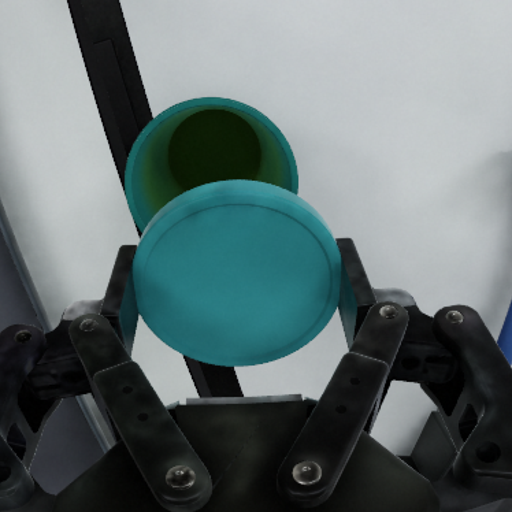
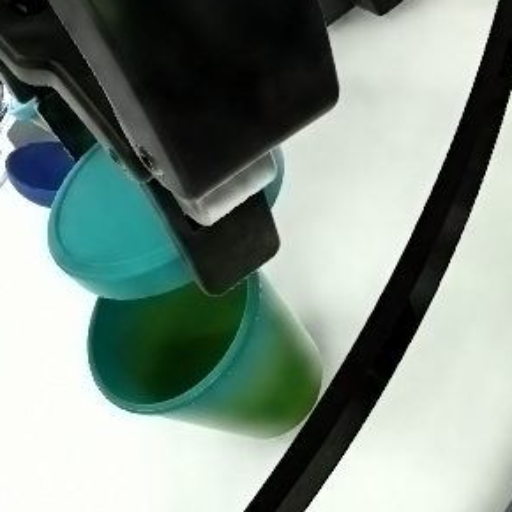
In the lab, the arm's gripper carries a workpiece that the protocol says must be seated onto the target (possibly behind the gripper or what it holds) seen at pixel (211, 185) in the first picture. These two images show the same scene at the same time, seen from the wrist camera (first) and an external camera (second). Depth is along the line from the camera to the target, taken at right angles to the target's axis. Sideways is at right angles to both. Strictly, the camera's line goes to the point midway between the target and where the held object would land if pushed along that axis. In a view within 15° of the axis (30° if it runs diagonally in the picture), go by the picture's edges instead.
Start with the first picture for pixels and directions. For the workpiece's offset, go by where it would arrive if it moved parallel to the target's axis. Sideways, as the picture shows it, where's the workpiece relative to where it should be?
Too far right
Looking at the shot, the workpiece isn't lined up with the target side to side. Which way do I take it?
Left
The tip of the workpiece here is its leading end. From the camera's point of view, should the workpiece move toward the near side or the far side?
Toward the near side.
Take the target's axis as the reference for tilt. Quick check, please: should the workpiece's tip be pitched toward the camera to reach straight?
No
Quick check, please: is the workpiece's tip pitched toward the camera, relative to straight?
Yes
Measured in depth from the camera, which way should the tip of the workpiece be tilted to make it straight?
Away from the camera
